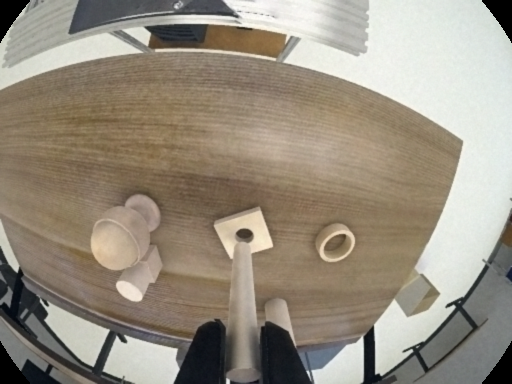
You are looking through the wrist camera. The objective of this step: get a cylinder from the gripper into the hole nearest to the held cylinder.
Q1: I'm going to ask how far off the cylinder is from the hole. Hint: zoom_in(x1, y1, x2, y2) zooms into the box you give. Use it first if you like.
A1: zoom_in(190, 200, 290, 300)
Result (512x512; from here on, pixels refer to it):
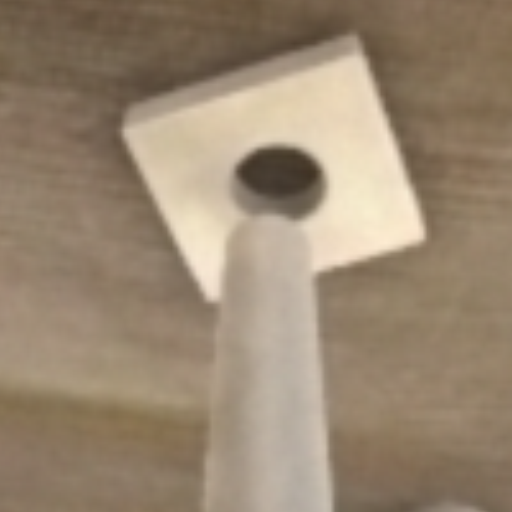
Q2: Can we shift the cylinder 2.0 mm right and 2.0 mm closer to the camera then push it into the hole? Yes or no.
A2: No. Swing the cylinder's tail end 9.8 deg farther from the camera, pivoting on its leading end. Then make that move, and slide it straight in.
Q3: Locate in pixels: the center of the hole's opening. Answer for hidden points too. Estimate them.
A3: (278, 186)
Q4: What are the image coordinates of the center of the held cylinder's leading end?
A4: (267, 252)
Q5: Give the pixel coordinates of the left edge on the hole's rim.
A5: (231, 186)
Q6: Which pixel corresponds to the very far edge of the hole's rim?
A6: (278, 224)
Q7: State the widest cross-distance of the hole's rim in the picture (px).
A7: 93
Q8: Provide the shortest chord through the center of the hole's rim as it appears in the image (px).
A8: 77
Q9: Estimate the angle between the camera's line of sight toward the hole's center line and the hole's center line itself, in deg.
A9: 33.4
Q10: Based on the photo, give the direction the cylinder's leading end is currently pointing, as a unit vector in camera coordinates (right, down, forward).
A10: [-0.07, -0.19, 0.98]
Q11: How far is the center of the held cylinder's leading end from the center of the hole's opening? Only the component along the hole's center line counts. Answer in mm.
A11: 17.5 mm
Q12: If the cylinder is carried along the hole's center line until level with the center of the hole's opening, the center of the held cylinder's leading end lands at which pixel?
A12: (267, 195)
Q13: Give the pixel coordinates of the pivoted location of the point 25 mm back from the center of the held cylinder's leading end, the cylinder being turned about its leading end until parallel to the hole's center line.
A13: (267, 349)
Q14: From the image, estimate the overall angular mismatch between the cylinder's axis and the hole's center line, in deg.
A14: 9.9
